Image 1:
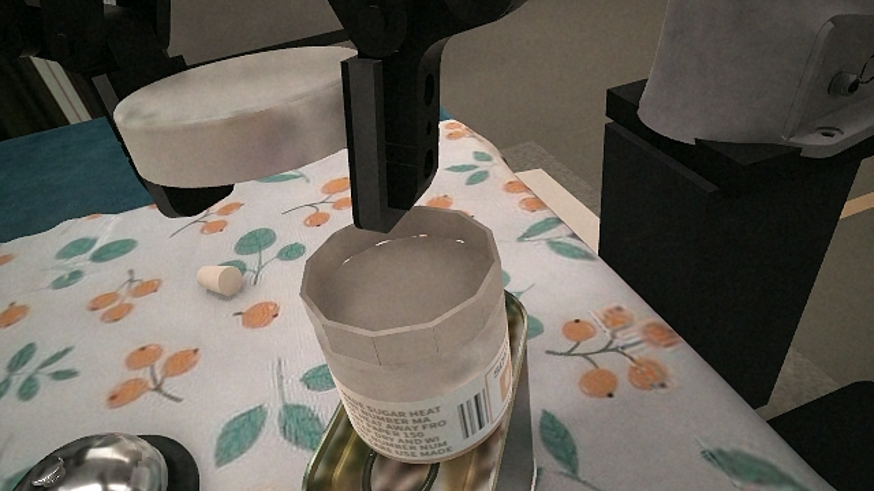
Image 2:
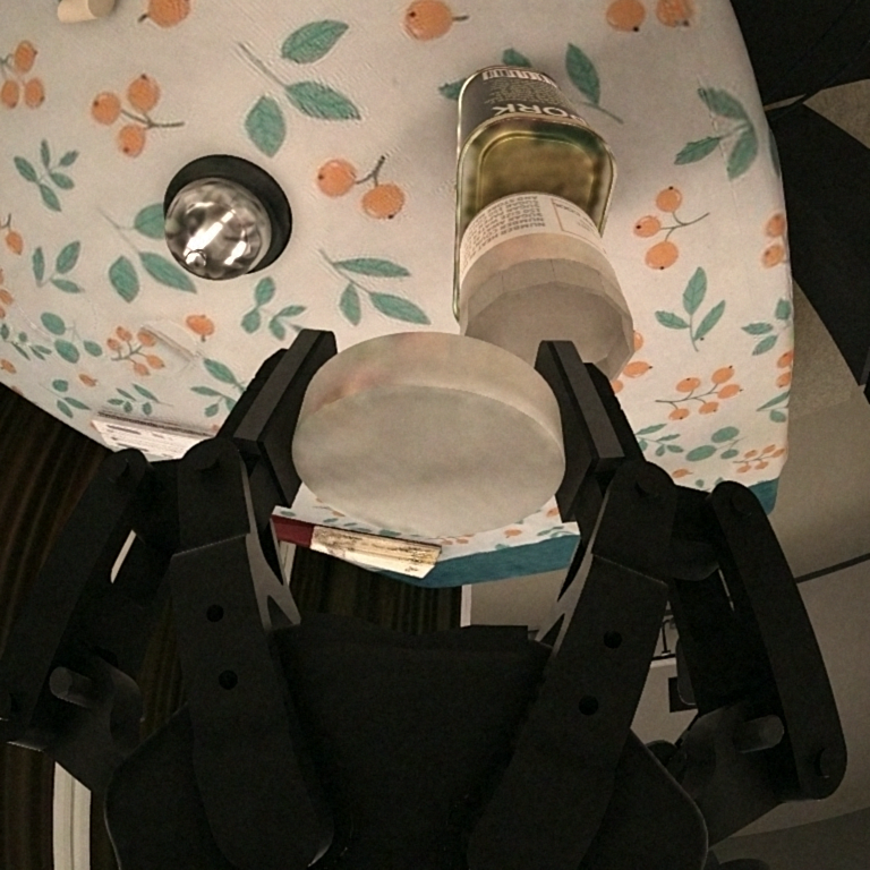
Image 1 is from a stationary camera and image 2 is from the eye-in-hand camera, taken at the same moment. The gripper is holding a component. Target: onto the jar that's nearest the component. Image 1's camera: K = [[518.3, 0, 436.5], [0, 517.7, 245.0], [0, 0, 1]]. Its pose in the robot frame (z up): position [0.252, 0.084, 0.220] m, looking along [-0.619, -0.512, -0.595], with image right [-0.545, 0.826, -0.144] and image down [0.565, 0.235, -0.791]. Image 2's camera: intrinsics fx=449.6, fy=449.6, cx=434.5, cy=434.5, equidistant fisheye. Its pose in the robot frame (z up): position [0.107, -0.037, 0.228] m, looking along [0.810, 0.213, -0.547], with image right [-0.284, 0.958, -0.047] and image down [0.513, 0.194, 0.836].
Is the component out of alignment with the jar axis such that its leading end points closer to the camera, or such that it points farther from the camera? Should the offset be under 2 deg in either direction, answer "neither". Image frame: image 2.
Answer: farther
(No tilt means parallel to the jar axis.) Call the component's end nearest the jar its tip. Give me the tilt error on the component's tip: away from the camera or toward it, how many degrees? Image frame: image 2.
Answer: Away from the camera, 4°
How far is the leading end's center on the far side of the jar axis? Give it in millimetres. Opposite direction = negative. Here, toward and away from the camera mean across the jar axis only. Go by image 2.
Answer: -10.4
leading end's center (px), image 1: (263, 133)
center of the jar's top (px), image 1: (398, 261)
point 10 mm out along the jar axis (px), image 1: (390, 227)
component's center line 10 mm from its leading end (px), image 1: (249, 90)
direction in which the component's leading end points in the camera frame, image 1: [0.13, 0.83, 0.54]
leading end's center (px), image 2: (430, 429)
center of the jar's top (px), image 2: (549, 353)
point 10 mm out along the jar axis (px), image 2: (553, 381)
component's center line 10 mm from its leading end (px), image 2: (427, 469)
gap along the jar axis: 30.6 mm
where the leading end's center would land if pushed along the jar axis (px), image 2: (437, 330)
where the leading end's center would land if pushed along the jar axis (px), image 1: (302, 238)
